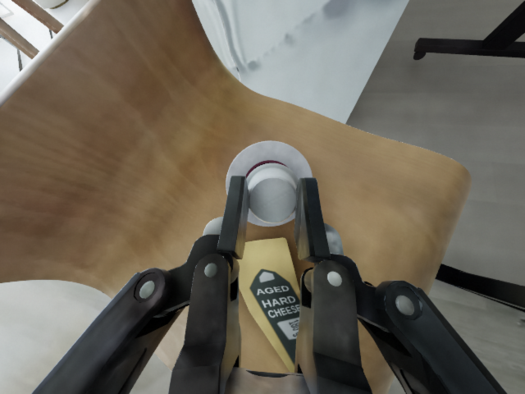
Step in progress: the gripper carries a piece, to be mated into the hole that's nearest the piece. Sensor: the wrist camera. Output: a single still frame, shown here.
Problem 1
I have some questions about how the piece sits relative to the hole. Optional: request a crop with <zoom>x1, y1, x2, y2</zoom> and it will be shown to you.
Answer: <zoom>230, 150, 330, 250</zoom>
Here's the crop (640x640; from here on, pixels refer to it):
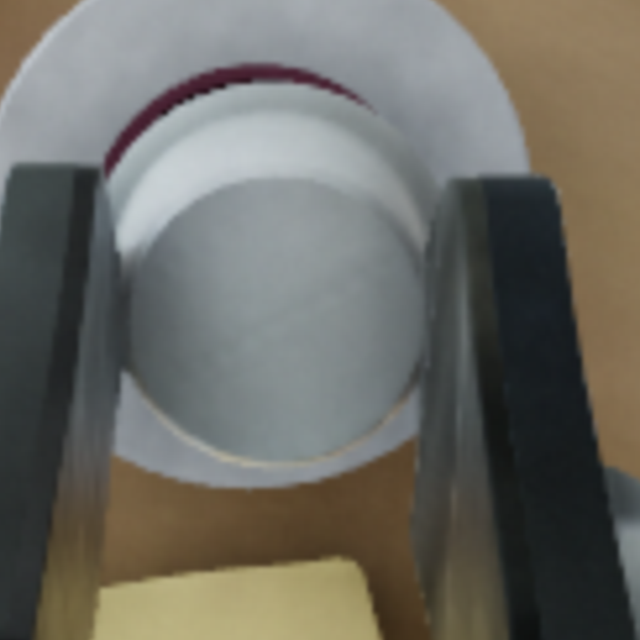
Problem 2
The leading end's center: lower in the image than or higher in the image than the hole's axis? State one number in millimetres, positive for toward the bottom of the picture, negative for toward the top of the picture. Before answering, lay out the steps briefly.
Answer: Leading end at (270, 268), hole at (256, 236)
Gap along the axis ≈ 23.4 mm
Pushed straight in, it lands at (254, 223)
Its miss has a component of 13.1 px toward the top of the picture
Scale that way ≈ 7.52 px/mm
Offset = 13.1 / 7.52 = 1.7 mm
So: -1.7
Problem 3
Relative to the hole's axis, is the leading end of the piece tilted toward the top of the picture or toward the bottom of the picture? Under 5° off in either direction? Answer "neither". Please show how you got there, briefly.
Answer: Leading end at (270, 268)
20 mm back along its center line: (276, 317)
If it were straight, that would be at (290, 326)
The difference has a component of 8.7 px toward the top of the picture
At about 10.93 px/mm, that's 8.7 / 10.93 = 0.8 mm
Its tail end leans asin(0.8 / 20) = 2° that way, so its leading end points toward the bottom of the picture
So: neither
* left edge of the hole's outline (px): (102, 237)
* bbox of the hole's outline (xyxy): [102, 79, 409, 381]
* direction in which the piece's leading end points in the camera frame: [0.03, -0.24, 0.97]
